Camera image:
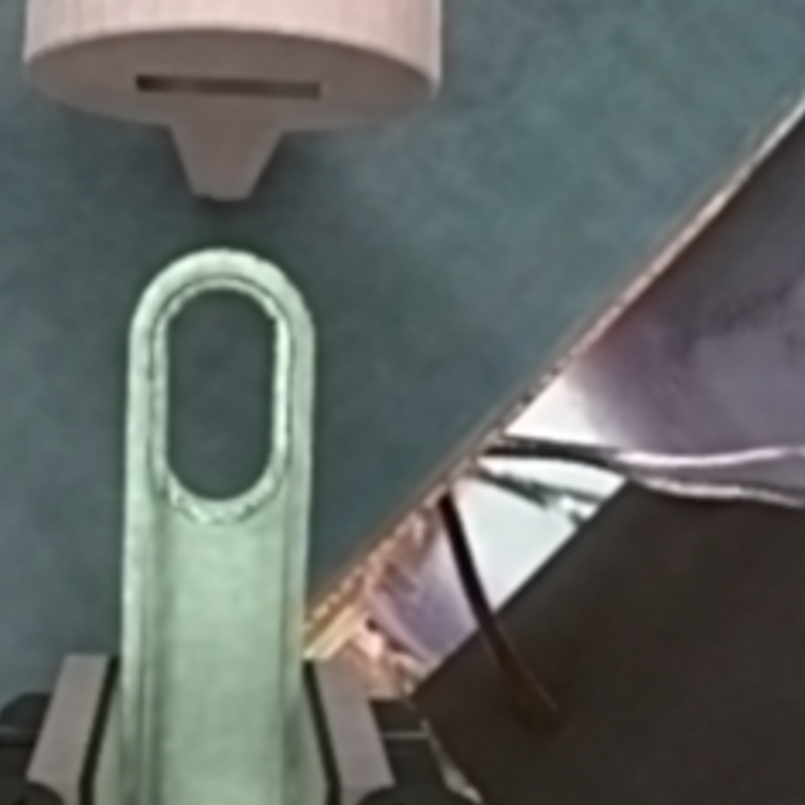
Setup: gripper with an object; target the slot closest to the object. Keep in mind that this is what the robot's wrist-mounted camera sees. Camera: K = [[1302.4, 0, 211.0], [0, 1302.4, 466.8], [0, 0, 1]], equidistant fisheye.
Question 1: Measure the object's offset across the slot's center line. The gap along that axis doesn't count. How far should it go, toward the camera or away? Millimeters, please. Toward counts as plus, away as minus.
-6.0 mm
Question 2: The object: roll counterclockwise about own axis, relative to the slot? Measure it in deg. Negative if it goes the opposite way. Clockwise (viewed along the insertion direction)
0
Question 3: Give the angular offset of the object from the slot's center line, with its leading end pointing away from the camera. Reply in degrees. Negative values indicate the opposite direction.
-10
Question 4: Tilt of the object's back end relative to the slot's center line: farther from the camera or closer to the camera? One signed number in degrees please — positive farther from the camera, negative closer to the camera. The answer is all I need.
10
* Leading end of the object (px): (224, 251)
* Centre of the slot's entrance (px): (230, 87)
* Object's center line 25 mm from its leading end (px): (217, 470)
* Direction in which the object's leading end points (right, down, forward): [0.03, -0.98, -0.22]
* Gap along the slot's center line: 20.4 mm
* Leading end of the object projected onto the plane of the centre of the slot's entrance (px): (232, 74)
